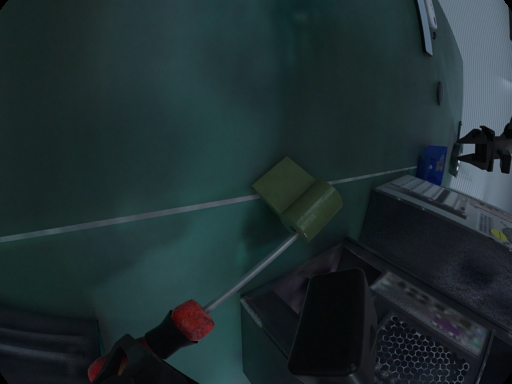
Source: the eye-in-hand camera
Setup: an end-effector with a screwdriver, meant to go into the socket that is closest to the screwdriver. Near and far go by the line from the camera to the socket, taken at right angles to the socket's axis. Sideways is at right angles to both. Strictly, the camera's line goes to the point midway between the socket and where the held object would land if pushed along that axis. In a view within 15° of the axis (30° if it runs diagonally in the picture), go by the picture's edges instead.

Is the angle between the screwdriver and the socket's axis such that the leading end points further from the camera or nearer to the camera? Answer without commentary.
further

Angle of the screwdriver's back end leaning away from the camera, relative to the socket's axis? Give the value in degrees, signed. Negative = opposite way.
-11

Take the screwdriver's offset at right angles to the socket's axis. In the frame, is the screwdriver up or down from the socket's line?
It's down from the line in the frame.

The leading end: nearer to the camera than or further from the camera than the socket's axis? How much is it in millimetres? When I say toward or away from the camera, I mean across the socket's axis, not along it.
Unclear from this view: probably between 3.0 mm nearer and 10.0 mm further. A closer look or another angle would help.

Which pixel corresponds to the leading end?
(297, 234)

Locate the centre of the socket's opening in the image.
(293, 229)

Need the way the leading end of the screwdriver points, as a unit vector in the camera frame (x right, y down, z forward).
[0.74, -0.54, 0.40]

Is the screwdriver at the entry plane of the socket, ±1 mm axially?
yes

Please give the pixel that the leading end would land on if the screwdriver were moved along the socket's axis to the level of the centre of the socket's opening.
(298, 233)

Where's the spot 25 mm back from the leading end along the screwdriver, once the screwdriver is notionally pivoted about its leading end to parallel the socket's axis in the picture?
(273, 256)
